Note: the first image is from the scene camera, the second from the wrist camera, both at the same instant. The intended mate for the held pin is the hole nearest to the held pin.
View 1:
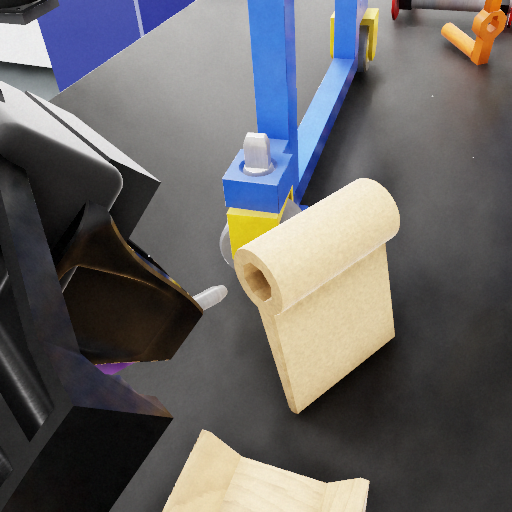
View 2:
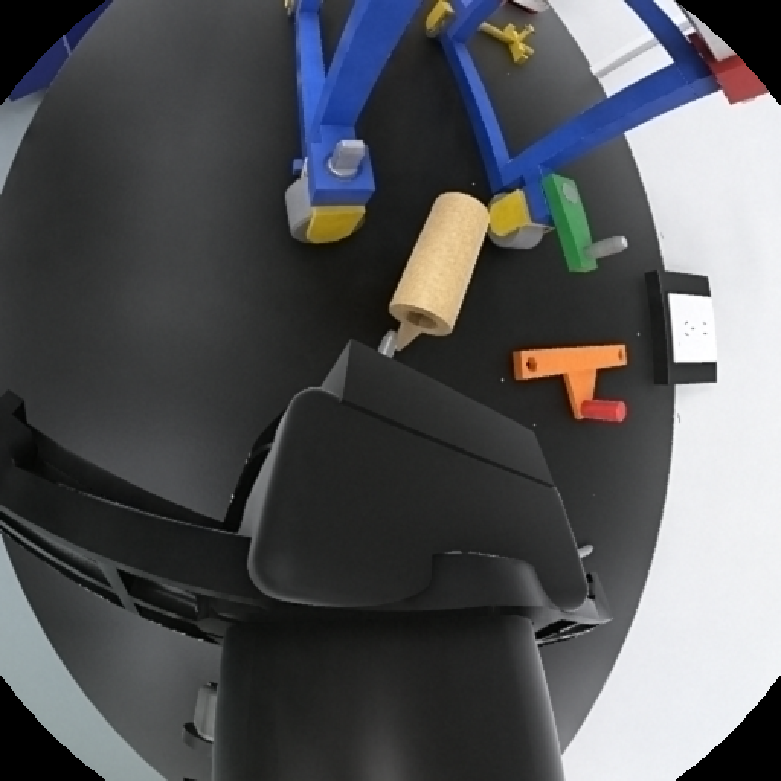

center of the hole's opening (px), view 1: [257, 282]
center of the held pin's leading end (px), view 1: [225, 289]
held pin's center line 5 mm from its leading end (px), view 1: [213, 295]
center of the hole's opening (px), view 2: [419, 320]
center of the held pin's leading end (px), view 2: [393, 332]
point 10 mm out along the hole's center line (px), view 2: [411, 342]
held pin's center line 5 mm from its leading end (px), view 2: [389, 343]
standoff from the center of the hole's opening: 9.0 mm
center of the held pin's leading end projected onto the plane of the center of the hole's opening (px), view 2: [401, 313]
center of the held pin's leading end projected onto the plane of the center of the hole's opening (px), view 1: [244, 277]
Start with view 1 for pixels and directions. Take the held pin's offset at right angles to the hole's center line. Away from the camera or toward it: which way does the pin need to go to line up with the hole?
toward
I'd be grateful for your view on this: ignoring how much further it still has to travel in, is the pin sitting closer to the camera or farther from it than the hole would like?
farther
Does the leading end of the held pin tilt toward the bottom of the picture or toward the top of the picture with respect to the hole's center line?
down
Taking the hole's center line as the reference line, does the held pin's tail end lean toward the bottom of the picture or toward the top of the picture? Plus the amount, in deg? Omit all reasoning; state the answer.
4 degrees up
